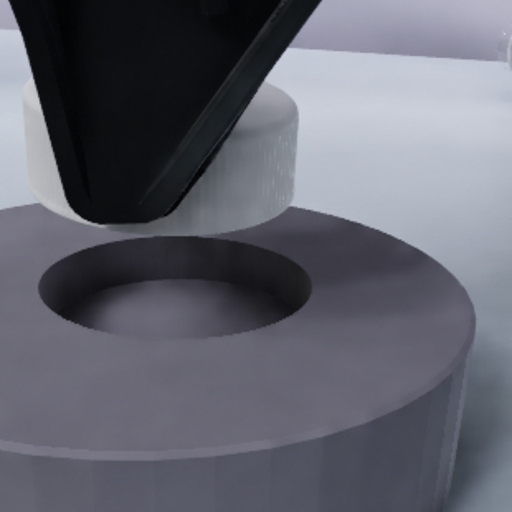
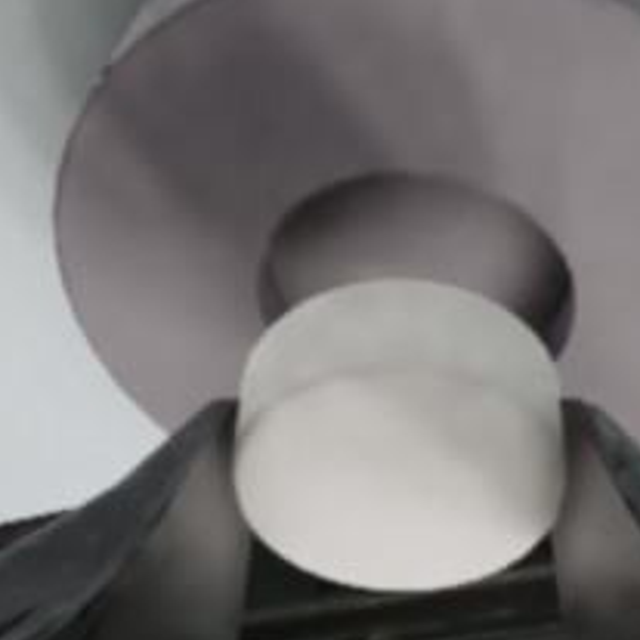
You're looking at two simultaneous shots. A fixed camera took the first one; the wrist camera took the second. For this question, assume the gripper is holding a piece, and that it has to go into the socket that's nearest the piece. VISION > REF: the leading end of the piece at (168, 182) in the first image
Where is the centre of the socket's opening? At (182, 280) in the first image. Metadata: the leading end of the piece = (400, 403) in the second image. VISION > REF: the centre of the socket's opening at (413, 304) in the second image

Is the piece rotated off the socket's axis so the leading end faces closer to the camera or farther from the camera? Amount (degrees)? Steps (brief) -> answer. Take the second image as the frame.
If it were straight, the piece would be seen about 46° from end-on
It's seen about 44° from end-on
Its tail end leans 46 - 44 = 2° closer to the camera, so its leading end points farther from the camera
Answer: Farther, 2°
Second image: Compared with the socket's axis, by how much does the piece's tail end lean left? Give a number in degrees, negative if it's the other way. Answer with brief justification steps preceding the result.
Leading end at (400, 403)
10 mm back along its center line: (399, 457)
If it were straight, that would be at (392, 459)
The difference has a component of 6.8 px right
At about 7.77 px/mm, that's 6.8 / 7.77 = 0.9 mm
Its tail end leans asin(0.9 / 10) = 5° that way, so its leading end points left
Answer: -5
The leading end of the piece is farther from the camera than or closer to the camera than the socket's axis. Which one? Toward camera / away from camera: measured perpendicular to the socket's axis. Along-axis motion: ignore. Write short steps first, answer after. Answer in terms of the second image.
The second image: leading end at (400, 403), socket at (413, 304)
The first image: leading end at (168, 182), socket at (182, 280)
Let g be the gap along the axis, d the offset away from the second image's camera, and s the offset to the right in the second image
s ≈ 0.3 mm
In the second image it looks 13.5 mm out along the axis: 0.66 g + 0.75 d = 13.5
In the first image it looks -2.2 mm across the axis (right is positive): -0.94 d - 0.33 s = -2.2
Solving: g = 17.9 mm, d = 2.2 mm
Answer: Farther
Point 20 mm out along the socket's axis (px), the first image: (181, 172)
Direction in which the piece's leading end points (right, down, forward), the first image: [-0.15, 0.87, 0.47]
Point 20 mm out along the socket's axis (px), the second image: (398, 402)
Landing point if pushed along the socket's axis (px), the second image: (413, 316)
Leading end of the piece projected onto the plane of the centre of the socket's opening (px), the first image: (169, 279)
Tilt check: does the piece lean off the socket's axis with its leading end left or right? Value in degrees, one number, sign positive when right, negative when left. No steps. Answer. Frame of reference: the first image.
-1
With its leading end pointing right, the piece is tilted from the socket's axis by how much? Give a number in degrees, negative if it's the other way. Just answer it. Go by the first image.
-1
